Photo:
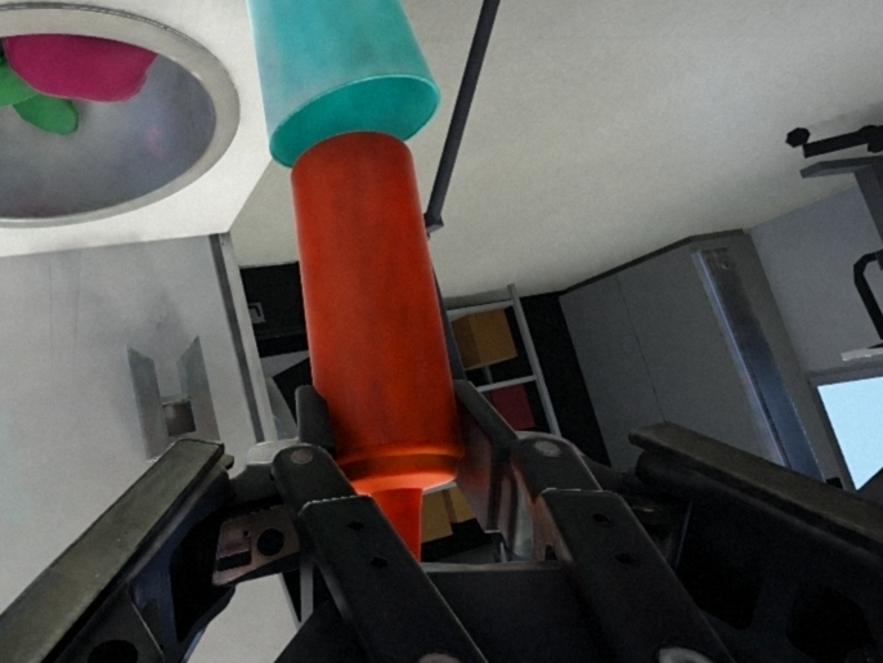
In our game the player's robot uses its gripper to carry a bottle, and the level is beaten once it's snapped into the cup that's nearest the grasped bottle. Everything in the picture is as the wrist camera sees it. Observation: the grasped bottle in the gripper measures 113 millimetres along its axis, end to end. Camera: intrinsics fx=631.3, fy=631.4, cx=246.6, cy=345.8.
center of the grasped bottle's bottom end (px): [350, 168]
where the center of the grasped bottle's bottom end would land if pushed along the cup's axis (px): [344, 148]
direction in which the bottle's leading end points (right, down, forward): [-0.06, -0.93, 0.35]
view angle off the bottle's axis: 55°
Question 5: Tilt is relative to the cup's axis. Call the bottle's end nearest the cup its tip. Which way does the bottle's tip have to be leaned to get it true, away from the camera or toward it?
Toward
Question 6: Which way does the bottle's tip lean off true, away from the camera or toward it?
Away
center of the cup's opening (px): [353, 129]
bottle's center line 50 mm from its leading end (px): [372, 325]
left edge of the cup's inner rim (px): [274, 156]
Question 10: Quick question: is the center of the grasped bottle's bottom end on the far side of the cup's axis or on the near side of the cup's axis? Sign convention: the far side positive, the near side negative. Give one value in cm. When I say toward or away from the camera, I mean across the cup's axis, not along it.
+0.99
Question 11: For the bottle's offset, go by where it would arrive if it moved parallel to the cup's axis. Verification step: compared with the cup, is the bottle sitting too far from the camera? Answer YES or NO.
YES
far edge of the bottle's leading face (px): [358, 201]
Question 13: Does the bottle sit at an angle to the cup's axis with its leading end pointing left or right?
right
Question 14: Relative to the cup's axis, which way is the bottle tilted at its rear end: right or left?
left
